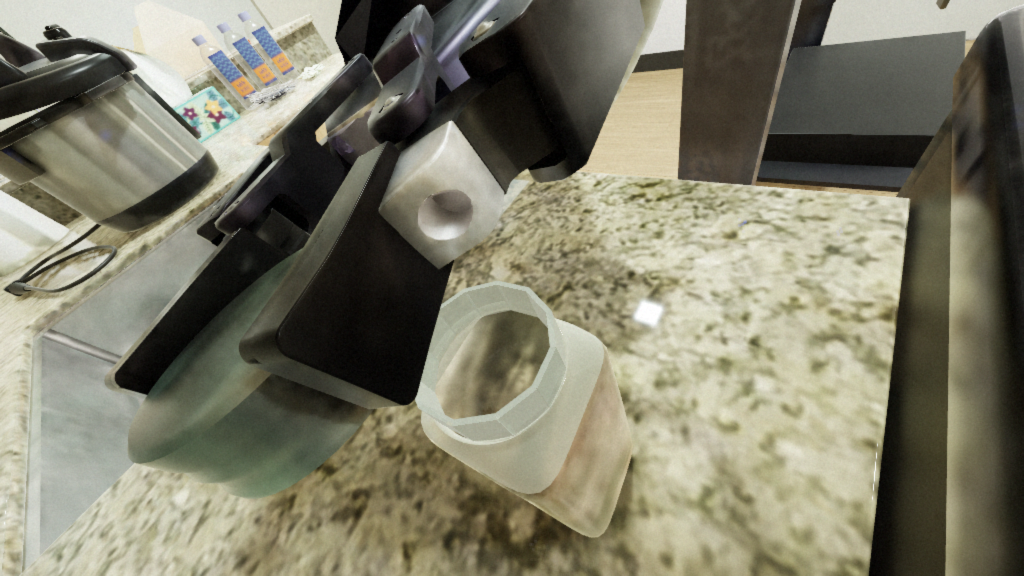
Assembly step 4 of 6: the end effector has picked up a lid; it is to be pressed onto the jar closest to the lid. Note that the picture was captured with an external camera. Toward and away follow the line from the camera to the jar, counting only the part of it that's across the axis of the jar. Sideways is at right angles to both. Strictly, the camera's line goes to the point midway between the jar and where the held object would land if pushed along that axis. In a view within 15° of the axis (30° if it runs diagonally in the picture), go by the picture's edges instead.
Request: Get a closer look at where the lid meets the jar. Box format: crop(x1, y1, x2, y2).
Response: crop(110, 36, 650, 576)
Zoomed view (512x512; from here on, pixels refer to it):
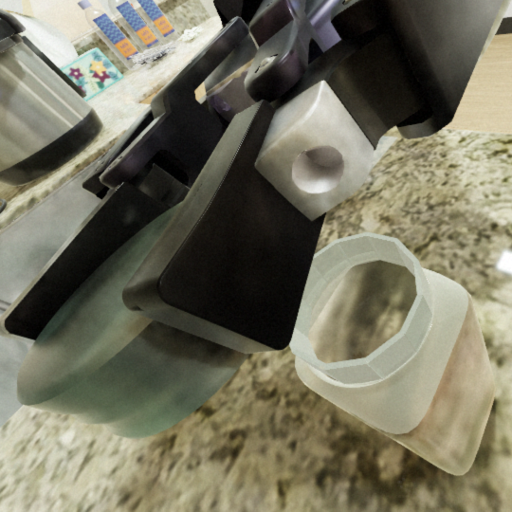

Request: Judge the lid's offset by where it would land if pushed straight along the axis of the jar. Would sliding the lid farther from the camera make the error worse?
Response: Yes

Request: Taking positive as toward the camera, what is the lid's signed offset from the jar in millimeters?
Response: -10.3 mm

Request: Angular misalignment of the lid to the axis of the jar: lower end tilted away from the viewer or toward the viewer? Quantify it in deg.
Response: 12 degrees toward

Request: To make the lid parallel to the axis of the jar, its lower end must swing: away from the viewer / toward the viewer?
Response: away
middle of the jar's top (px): [348, 291]
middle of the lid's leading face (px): [204, 315]
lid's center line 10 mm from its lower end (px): [162, 289]
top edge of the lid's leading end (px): [280, 236]
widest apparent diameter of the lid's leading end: 255 px
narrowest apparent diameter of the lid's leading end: 99 px
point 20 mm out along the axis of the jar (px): [312, 245]
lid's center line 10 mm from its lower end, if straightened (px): [166, 292]
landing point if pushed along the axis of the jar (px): [258, 348]
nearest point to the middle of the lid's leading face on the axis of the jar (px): [314, 248]
